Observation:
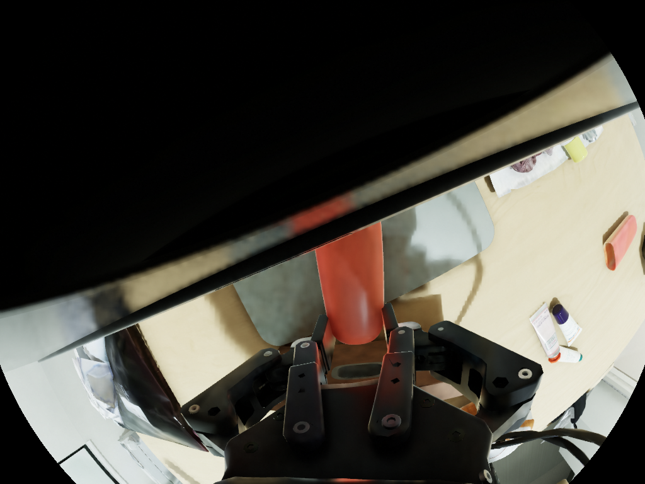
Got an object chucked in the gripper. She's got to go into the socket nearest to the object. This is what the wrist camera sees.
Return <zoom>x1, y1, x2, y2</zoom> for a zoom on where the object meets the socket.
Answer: <zoom>240, 200, 460, 420</zoom>
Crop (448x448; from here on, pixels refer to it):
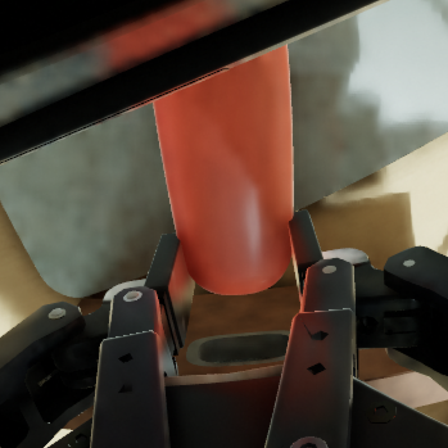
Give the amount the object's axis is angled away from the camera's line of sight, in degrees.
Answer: 60
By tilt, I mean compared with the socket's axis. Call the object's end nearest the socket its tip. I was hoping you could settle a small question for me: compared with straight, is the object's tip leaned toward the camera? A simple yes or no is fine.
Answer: No
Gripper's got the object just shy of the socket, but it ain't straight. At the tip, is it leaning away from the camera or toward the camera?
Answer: Away
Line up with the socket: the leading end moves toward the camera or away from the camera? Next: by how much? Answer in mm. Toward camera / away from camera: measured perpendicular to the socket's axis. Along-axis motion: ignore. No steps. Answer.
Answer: 8.5 mm away
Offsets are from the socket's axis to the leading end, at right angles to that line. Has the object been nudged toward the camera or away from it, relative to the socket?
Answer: Toward it
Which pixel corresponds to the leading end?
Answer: (240,290)
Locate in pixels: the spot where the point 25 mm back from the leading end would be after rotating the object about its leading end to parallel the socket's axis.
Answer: (233,221)
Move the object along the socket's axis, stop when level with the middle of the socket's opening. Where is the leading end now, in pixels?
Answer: (247,360)
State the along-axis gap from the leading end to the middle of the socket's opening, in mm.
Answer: 29.8
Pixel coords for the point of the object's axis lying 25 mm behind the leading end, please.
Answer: (235,223)
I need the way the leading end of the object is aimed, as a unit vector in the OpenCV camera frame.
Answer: [0.12, 0.99, 0.09]
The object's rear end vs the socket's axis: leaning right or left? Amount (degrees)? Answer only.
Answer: 1 degree right
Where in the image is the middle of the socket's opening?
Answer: (245,348)
